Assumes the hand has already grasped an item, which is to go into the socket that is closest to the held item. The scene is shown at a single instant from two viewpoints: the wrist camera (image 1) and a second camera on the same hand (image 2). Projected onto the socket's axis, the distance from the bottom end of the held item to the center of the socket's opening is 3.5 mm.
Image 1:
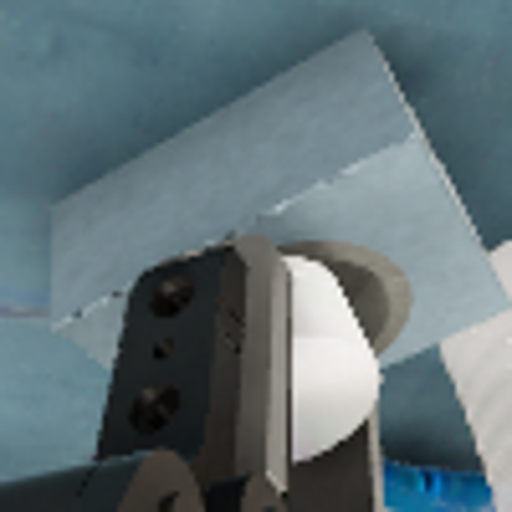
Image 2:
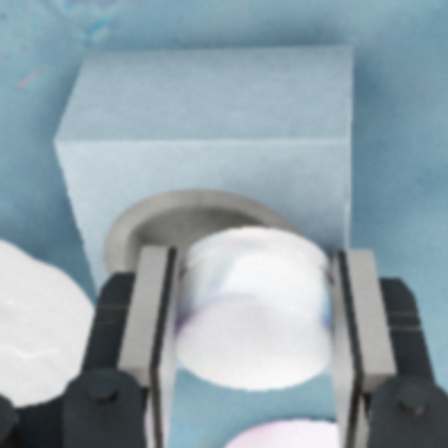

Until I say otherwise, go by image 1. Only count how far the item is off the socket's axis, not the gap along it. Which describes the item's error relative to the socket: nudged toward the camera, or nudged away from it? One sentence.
It's nudged toward the camera.
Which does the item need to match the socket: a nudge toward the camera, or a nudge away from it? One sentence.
It needs a nudge away from the camera.
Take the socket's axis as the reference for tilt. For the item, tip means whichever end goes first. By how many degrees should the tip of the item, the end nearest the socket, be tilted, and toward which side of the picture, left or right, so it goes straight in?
4° to the right
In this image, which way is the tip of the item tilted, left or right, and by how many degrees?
Left, 4 degrees
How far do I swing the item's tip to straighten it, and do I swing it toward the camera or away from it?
5°, toward the camera
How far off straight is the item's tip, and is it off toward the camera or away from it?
5°, away from the camera
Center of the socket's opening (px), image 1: (297, 324)
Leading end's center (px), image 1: (260, 320)
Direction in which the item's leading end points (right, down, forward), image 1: [-0.24, -0.62, 0.75]
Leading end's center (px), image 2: (255, 272)
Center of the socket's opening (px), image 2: (208, 268)
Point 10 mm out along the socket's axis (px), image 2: (202, 304)
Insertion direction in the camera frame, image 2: [0.14, -0.74, 0.66]
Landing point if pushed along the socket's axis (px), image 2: (257, 259)
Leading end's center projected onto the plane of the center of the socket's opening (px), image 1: (256, 304)
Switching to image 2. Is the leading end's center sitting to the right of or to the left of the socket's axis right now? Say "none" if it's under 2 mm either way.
Right
